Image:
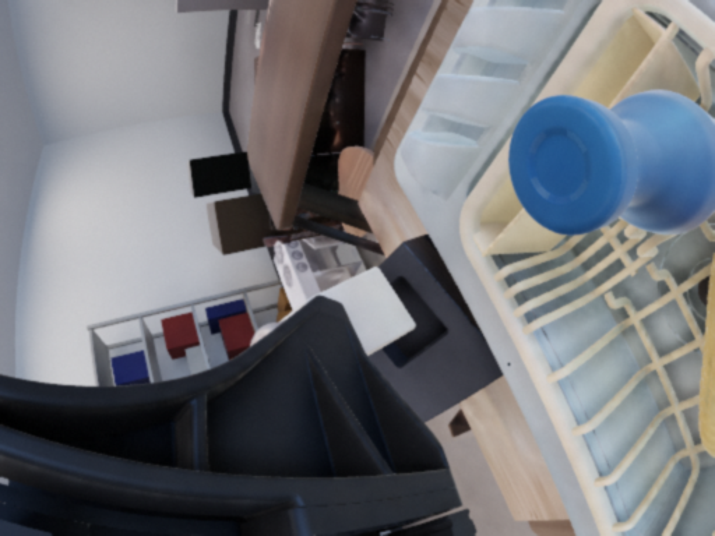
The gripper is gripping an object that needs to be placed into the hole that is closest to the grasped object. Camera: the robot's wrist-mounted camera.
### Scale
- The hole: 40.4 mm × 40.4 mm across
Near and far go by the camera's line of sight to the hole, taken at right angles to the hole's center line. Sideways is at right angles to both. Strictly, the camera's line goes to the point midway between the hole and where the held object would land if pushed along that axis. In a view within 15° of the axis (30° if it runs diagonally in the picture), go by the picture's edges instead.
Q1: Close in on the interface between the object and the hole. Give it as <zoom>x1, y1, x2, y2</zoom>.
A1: <zoom>280, 210, 490, 420</zoom>
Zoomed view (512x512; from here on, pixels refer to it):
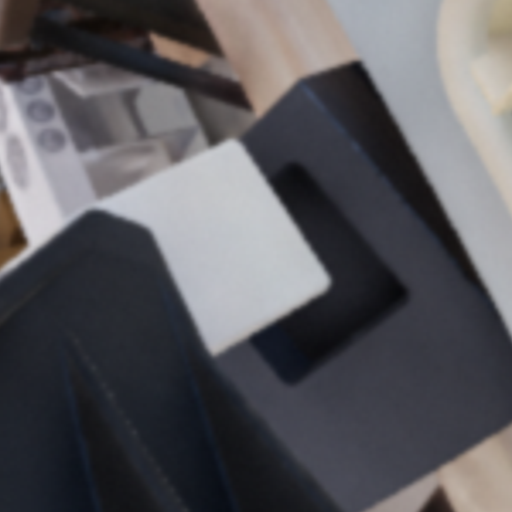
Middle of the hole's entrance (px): [292, 278]
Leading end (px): [222, 251]
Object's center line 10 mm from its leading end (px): [199, 263]
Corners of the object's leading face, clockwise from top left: [121, 221], [239, 133], [335, 284], [207, 358]
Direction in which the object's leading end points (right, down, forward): [0.50, -0.14, 0.86]
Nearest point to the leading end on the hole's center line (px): [257, 307]
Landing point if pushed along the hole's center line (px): [260, 227]
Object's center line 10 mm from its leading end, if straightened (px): [199, 266]
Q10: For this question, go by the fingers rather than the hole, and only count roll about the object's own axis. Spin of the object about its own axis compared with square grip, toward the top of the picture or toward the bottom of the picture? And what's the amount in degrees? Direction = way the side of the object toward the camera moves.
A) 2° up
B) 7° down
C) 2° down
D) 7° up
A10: B
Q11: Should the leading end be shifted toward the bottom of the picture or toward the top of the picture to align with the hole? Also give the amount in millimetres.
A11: Down, 13.8 mm
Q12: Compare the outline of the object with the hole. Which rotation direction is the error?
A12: Clockwise
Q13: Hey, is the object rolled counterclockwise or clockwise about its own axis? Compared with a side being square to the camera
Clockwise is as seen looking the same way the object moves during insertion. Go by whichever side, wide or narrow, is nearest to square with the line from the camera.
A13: Counterclockwise
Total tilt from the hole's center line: 3°
